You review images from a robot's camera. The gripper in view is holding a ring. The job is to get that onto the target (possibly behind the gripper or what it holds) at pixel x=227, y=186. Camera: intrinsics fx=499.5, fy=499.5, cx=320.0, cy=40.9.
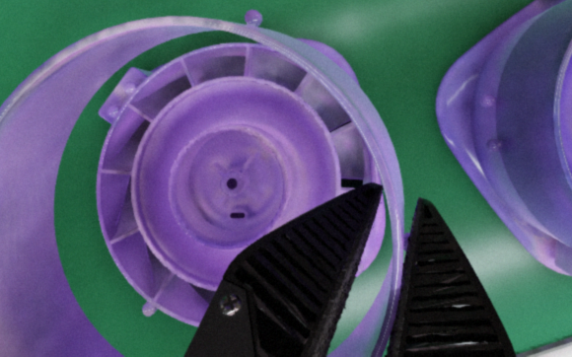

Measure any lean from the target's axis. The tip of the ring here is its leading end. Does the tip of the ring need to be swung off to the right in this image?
No.
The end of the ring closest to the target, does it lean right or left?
It leans right.
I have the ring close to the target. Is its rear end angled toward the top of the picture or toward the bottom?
Bottom
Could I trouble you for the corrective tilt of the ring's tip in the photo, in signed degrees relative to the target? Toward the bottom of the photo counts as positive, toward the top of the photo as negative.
+3°
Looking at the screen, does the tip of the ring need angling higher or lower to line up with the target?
Lower
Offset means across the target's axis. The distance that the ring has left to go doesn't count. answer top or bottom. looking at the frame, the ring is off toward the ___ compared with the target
bottom
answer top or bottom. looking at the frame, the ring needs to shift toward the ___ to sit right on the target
top
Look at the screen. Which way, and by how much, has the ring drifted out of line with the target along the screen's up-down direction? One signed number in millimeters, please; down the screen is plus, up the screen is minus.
+1.4 mm
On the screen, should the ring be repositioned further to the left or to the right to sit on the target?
It should be repositioned further to the left.
